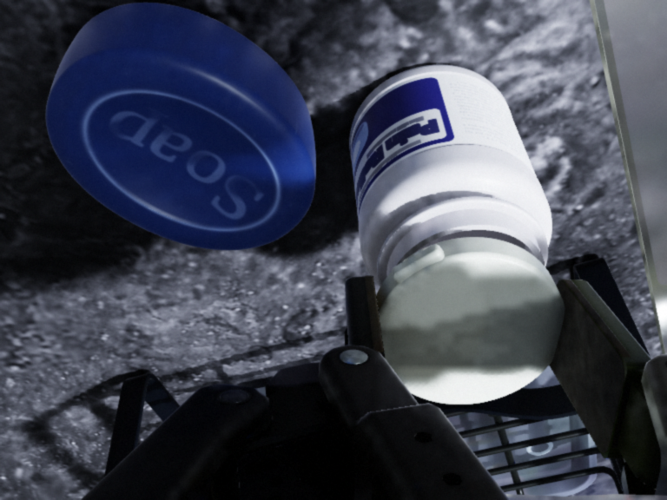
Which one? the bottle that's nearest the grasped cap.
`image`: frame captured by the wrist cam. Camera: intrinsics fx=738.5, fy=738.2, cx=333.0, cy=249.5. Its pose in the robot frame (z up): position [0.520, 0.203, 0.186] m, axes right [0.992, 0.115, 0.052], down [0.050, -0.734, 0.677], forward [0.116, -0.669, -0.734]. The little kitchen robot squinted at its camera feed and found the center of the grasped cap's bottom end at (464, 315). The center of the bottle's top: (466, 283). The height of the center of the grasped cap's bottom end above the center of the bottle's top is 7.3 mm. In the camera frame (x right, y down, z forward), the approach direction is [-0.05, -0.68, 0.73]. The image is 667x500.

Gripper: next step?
Swing the grasped cap's rear end 10.5° further from the camera, pivoting on its leading end. Shift the grasped cap 2.4 mm to the right and 2.3 mm nearer to the camera. Then push it straight on.
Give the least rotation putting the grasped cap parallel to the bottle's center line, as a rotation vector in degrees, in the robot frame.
[10, 4, 0]
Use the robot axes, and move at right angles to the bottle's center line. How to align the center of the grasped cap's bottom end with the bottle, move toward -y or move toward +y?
+y
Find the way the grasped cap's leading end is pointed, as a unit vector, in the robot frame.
[0.06, -0.17, -0.98]
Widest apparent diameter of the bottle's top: 160 px
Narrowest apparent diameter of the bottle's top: 107 px
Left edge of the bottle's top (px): (390, 302)
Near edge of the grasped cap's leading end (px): (444, 239)
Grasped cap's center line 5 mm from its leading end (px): (467, 328)
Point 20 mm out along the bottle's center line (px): (483, 349)
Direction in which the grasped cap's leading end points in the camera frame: [-0.01, -0.54, 0.84]
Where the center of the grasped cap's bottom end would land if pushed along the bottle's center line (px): (458, 292)
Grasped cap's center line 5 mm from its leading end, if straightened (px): (468, 331)
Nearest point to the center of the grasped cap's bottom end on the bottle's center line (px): (472, 306)
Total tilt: 10.5°
